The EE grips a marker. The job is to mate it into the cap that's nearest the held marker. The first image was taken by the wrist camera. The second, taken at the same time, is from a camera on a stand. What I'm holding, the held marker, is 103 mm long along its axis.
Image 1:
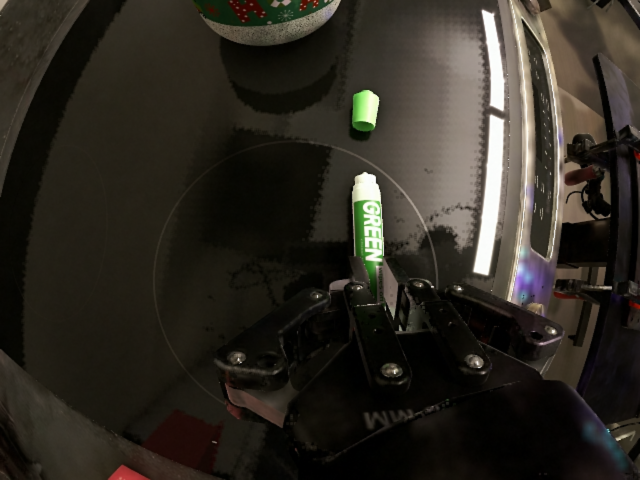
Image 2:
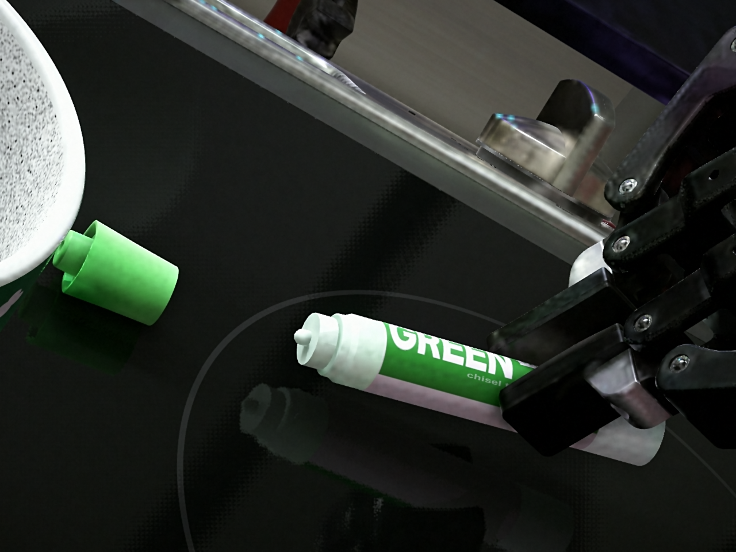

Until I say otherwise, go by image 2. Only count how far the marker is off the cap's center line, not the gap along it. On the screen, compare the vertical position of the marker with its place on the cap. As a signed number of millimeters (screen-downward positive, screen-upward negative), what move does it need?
+5.5 mm
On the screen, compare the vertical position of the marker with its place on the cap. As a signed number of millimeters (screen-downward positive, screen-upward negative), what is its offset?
-5.5 mm
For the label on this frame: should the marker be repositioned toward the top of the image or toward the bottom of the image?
Bottom
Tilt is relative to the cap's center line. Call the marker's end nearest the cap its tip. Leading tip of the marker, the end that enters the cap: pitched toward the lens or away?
Toward the lens
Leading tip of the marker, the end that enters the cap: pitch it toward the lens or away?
Away
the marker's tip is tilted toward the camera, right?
yes
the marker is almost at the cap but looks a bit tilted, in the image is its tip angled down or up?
its tip is angled down.
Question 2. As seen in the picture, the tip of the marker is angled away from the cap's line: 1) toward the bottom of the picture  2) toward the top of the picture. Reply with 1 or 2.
1
